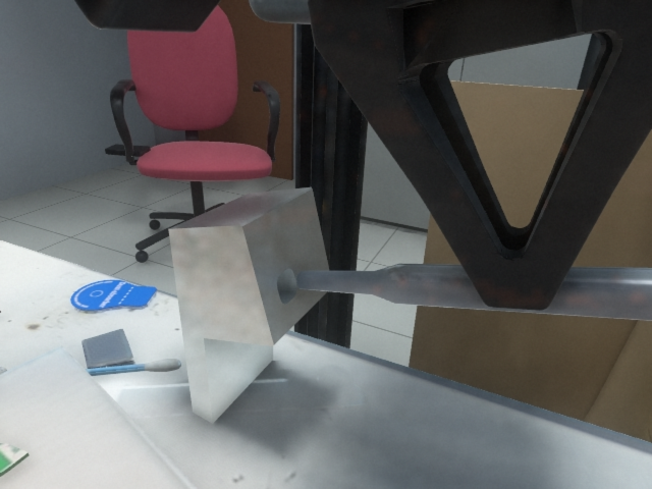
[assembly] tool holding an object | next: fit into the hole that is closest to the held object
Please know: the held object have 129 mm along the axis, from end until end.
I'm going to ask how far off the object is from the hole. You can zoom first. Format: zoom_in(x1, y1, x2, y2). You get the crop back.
zoom_in(230, 200, 380, 350)
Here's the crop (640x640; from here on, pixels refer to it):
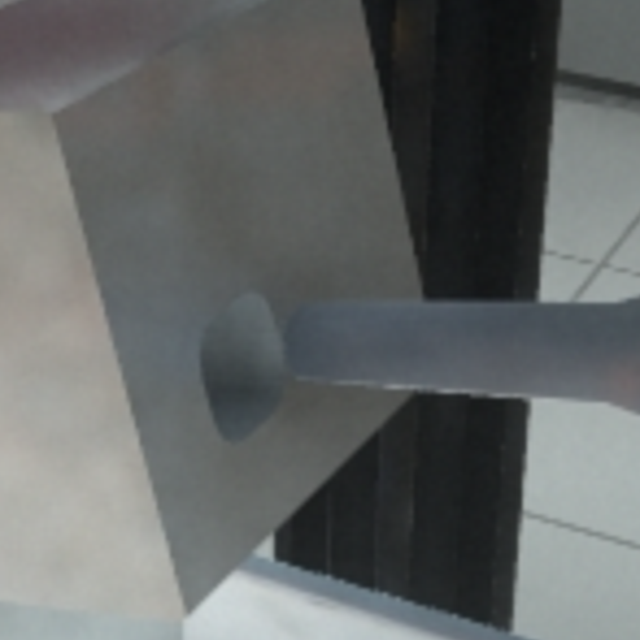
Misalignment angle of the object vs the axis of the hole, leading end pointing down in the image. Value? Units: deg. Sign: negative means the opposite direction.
-1
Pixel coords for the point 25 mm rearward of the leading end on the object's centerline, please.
x=599, y=352
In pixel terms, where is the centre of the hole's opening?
x=243, y=367
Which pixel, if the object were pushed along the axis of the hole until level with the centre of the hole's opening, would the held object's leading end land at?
x=284, y=339
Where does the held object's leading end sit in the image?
x=297, y=340
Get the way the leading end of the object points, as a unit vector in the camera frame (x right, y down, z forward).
[-0.88, 0.00, 0.47]
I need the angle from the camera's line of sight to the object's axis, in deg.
58 degrees
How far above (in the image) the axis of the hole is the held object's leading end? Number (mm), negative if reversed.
+2.2
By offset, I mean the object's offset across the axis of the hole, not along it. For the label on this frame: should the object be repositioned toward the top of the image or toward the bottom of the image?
Bottom
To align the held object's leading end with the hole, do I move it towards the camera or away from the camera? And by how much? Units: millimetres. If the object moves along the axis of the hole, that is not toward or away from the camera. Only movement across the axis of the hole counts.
Towards, 5.4 mm
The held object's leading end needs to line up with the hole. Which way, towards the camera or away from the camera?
Towards
